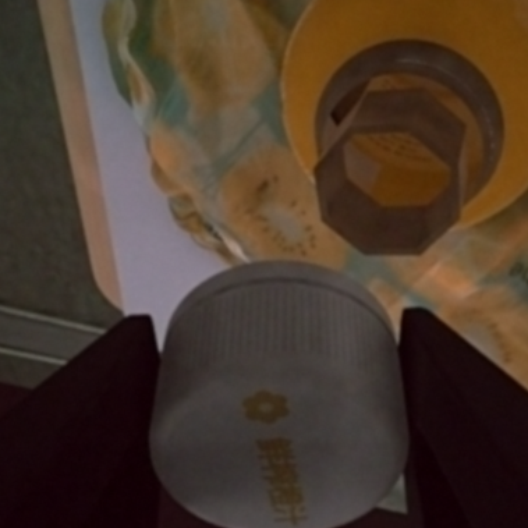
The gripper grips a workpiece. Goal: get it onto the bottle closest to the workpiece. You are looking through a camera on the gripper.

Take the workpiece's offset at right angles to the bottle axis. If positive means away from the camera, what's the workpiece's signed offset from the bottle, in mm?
+8.2 mm

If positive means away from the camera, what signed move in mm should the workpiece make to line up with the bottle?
-8.2 mm

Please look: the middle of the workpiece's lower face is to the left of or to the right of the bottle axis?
Left

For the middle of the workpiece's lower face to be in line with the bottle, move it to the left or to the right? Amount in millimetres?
Right, 5.8 mm

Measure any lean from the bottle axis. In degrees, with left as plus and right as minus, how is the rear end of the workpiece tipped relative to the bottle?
-15°

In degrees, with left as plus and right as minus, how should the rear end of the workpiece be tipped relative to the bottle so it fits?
+15°
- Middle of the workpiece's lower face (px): (281, 352)
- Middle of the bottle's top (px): (386, 193)
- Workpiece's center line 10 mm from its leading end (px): (280, 406)
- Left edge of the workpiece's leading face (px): (166, 328)
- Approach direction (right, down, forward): [0.25, -0.60, 0.76]
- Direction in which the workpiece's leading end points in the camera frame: [-0.02, -0.64, 0.77]
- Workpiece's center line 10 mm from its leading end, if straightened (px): (259, 403)
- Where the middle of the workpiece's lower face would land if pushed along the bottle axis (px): (339, 220)
